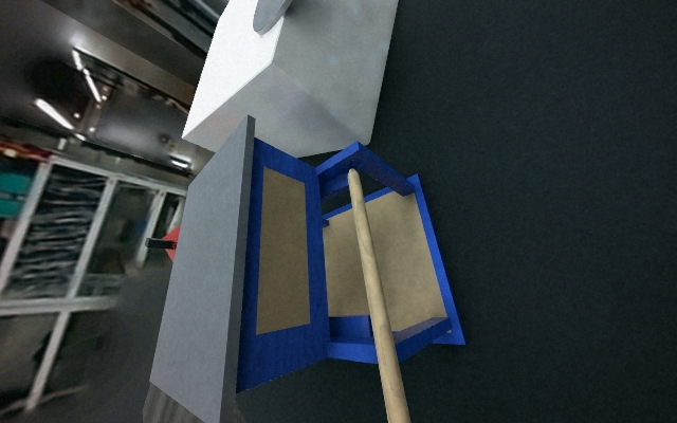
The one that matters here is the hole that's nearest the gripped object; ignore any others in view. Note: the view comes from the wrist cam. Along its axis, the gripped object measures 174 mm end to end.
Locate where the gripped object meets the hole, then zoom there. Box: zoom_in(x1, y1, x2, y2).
zoom_in(310, 120, 420, 230)
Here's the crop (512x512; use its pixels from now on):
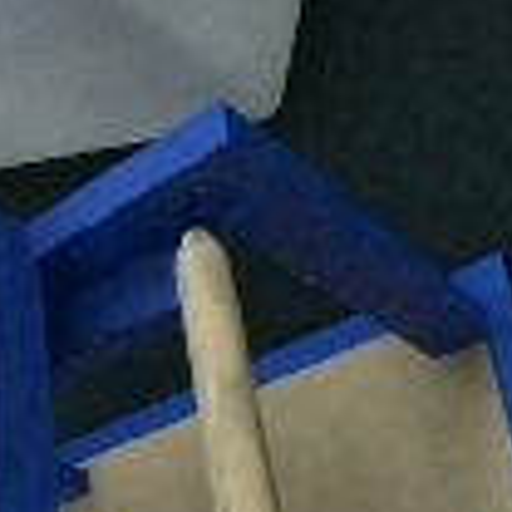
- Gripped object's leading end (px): (196, 235)
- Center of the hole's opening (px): (215, 204)
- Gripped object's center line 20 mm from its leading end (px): (214, 331)
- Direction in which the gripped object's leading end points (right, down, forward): [-0.10, -0.83, 0.55]
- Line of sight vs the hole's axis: 56°
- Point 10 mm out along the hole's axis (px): (224, 258)
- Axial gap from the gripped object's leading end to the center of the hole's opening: 3.2 mm
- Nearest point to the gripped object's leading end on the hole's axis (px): (218, 221)
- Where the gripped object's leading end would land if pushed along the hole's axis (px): (193, 218)
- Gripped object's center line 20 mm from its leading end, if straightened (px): (213, 346)
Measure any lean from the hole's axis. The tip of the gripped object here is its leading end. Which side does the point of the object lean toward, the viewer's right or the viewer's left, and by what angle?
The viewer's left, 2°
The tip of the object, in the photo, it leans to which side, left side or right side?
left
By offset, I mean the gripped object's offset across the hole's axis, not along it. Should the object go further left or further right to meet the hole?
right
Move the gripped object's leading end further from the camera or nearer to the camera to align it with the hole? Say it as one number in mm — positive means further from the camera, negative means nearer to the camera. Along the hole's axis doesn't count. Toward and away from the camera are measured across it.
-2.8
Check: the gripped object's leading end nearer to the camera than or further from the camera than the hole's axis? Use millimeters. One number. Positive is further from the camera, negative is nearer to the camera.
2.8
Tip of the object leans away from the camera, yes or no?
Yes
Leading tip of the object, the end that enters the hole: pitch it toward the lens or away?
Toward the lens
